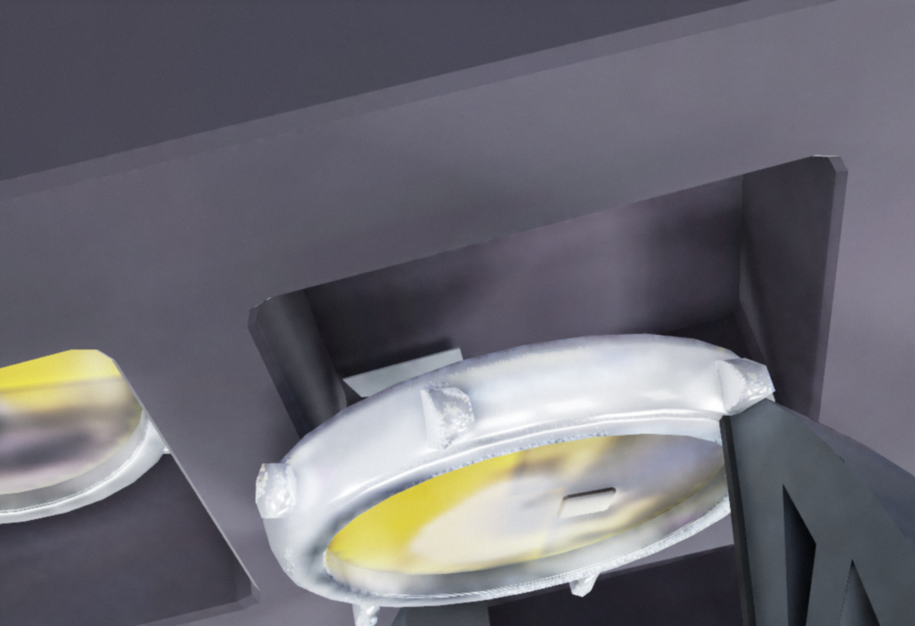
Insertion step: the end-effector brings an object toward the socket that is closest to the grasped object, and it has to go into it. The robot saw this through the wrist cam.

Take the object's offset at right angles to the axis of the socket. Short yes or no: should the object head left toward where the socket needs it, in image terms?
No
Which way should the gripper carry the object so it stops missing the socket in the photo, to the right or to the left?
It should carry it to the right.
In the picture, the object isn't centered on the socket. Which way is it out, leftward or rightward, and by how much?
Leftward, 6.9 mm
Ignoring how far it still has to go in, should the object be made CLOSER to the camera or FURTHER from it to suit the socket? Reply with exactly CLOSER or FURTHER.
FURTHER
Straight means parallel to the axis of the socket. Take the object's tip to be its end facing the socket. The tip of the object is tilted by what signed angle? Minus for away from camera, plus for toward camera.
+11°
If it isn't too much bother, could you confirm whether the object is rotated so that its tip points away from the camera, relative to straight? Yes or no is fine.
No
